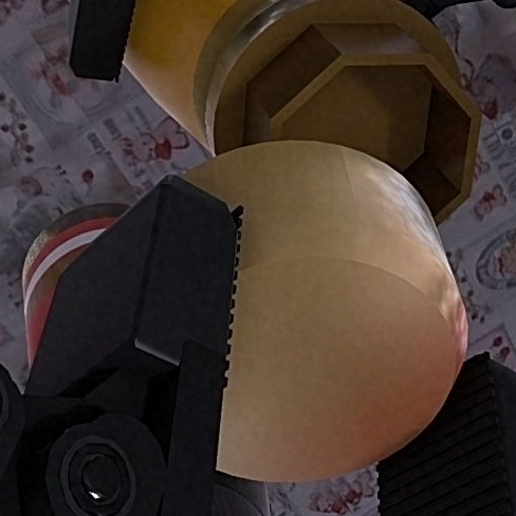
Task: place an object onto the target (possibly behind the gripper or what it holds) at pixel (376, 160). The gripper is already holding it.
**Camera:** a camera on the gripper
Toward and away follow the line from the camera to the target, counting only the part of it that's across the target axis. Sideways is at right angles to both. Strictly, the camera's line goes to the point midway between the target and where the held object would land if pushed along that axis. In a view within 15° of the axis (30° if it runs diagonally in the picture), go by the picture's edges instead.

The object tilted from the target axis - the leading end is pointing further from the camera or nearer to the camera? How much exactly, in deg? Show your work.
Leading end at [285, 265]
10 mm back along its center line: [295, 333]
If it were straight, that would be at [310, 317]
The difference has a component of 7.2 px further from the camera
At about 8.17 px/mm, that's 7.2 / 8.17 = 0.9 mm
Its back end leans asin(0.9 / 10) = 5° that way, so its leading end points nearer to the camera
=> 5° nearer
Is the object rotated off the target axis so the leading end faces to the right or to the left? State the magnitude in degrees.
13° right
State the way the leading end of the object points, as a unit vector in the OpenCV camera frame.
[-0.09, -0.46, 0.88]
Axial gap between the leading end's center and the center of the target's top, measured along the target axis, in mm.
9.0 mm
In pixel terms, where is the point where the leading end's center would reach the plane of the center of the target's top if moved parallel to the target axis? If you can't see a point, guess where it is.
[266, 225]
